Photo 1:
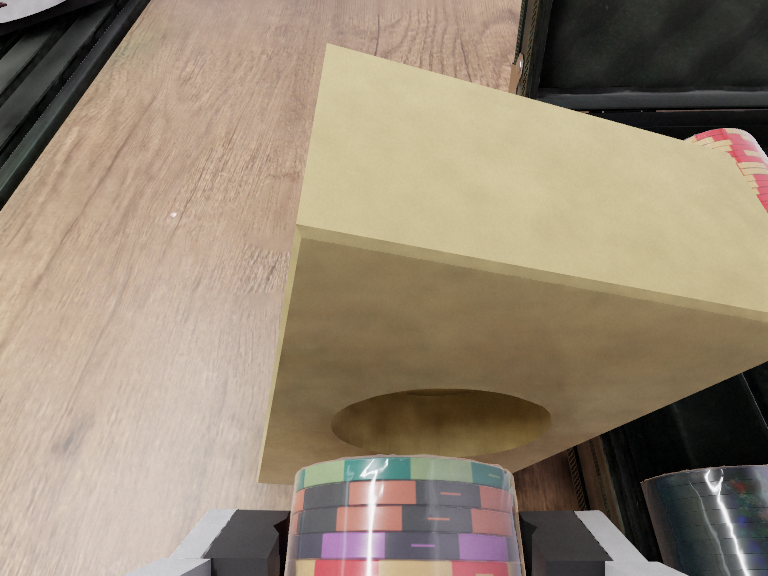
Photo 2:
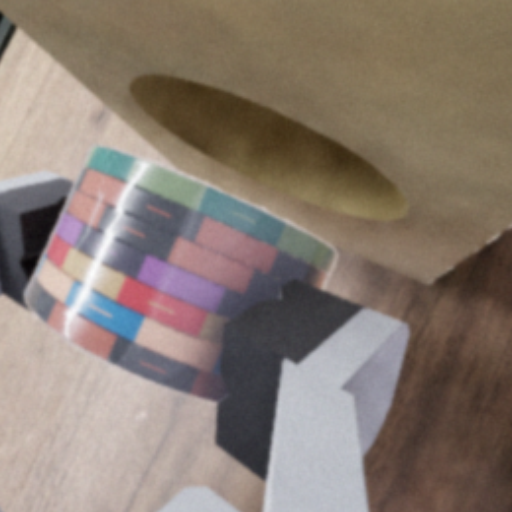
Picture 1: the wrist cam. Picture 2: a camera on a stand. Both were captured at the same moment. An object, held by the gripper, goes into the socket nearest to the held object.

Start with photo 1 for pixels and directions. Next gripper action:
Tilt the object's tail end 2° nearer to the camera, pivoting on its leading end. Shift the object 7.2 mm to the right and 3.0 mm nearer to the camera. Then slide it straight in.
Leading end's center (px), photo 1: [403, 474]
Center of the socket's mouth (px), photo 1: [439, 430]
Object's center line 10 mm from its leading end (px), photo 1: [404, 534]
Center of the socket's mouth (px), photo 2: [264, 156]
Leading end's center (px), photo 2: [217, 198]
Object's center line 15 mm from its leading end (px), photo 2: [178, 286]
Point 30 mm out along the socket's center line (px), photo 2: [175, 347]
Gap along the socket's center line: 7.6 mm
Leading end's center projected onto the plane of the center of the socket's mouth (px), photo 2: [237, 154]
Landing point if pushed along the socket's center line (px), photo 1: [403, 435]
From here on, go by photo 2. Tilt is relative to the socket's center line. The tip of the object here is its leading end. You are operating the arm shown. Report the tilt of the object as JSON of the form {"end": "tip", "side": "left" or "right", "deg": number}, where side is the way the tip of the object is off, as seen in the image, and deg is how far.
{"end": "tip", "side": "left", "deg": 2}
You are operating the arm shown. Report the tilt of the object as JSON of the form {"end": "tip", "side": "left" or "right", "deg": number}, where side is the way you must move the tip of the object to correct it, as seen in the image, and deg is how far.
{"end": "tip", "side": "right", "deg": 2}
